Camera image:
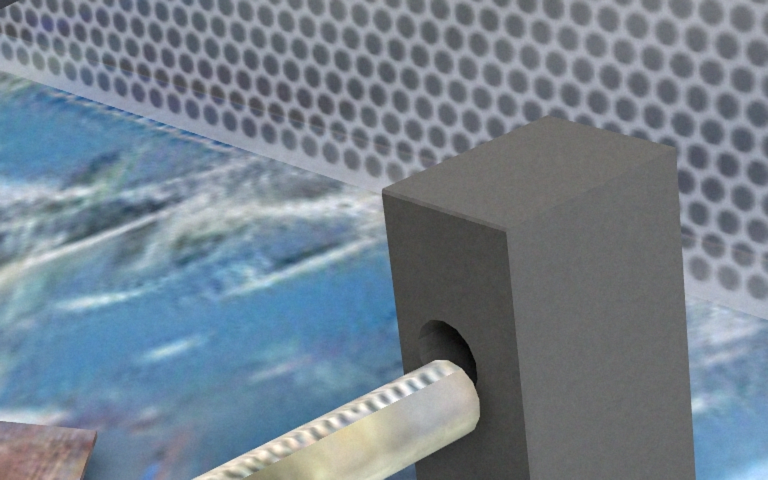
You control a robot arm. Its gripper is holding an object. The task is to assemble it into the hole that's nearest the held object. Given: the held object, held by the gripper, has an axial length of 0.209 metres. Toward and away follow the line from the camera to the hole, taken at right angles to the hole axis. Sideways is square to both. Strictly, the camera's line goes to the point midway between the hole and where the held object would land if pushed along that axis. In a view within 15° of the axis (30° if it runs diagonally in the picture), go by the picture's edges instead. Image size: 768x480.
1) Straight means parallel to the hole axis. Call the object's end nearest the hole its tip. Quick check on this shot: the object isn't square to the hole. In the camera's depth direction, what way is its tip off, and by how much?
Away from the camera, 9°

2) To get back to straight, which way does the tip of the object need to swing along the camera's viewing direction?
Toward the camera

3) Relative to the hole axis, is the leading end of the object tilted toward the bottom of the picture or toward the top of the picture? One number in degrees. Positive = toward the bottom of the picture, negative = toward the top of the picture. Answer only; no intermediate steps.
1
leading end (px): (450, 397)
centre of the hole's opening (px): (447, 359)
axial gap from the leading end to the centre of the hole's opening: 2 mm
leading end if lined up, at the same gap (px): (440, 363)
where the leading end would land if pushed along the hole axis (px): (457, 393)
